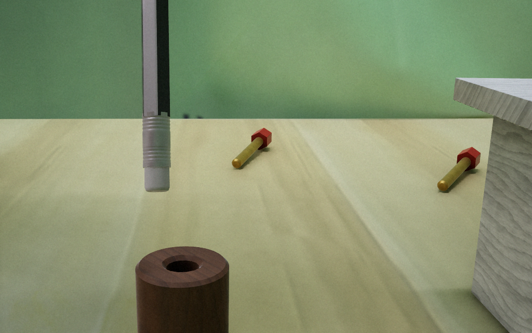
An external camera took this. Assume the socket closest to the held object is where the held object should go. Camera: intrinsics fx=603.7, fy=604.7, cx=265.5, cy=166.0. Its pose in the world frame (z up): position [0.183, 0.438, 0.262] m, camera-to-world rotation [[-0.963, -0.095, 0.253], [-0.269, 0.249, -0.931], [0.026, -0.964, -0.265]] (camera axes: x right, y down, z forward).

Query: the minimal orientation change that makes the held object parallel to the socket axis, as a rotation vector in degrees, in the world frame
[-19, -8, 0]
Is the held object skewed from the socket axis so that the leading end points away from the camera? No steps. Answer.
No
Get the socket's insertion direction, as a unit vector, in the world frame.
[0.00, 0.00, -1.00]
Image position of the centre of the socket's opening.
(182, 263)
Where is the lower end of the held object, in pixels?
(157, 191)
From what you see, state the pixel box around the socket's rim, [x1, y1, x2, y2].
[164, 255, 200, 271]
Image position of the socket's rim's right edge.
(201, 262)
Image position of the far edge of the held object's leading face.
(157, 192)
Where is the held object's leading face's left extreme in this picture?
(144, 192)
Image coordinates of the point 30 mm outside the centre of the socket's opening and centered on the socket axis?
(181, 159)
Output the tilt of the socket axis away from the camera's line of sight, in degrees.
65.6
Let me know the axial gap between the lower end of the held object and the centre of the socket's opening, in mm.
21.2
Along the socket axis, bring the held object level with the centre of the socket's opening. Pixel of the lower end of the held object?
(158, 265)
